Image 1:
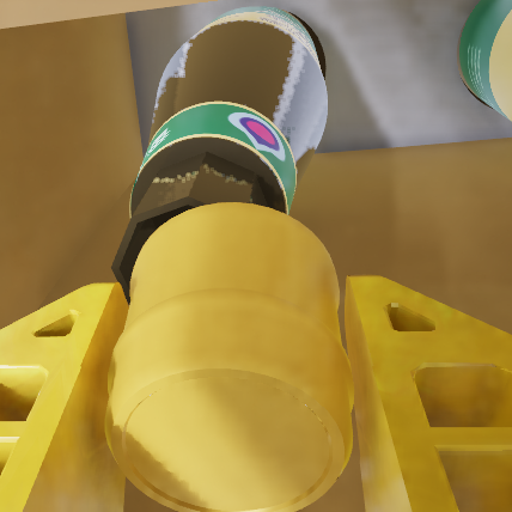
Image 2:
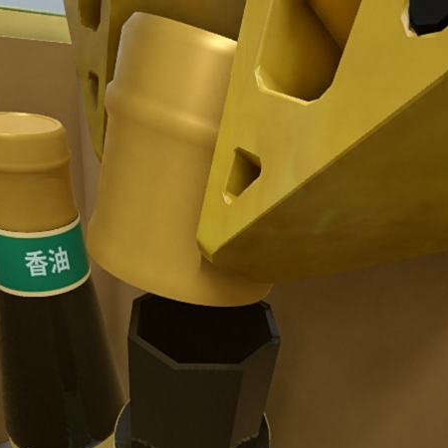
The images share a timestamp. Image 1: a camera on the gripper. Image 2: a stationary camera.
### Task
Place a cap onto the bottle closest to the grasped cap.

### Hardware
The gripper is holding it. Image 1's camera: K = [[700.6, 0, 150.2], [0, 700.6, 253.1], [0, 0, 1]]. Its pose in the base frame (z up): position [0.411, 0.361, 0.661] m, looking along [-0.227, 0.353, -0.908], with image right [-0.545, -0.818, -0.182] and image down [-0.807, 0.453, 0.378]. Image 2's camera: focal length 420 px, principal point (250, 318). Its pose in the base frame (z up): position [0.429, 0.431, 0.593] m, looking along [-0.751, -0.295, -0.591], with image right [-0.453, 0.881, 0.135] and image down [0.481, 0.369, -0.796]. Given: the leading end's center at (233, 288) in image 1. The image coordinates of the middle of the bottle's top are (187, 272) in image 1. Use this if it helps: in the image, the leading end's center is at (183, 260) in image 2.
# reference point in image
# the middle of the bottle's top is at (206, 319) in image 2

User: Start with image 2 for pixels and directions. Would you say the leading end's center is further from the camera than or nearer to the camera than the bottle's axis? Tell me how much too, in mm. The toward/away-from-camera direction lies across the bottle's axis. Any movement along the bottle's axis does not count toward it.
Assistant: 7.3 mm further
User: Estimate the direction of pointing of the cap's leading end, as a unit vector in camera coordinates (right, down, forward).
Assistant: [-0.30, 0.85, 0.44]
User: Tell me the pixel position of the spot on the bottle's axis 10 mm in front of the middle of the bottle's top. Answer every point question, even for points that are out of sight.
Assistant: (210, 271)
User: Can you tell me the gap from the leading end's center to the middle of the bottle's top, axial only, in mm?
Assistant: 7.7
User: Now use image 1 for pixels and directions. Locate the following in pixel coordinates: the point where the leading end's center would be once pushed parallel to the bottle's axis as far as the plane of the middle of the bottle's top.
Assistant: (236, 270)
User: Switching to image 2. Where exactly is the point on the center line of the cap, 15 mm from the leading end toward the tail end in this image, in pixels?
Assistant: (204, 179)
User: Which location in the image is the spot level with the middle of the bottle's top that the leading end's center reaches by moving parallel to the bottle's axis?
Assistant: (182, 294)
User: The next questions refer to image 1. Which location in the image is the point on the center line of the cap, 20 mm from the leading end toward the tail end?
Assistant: (228, 374)
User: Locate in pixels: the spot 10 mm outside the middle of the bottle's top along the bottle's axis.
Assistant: (179, 296)
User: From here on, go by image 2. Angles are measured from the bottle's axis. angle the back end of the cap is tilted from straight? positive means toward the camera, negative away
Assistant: -8°
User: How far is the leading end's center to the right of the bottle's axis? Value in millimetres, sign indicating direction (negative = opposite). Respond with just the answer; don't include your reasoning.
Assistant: -4.7
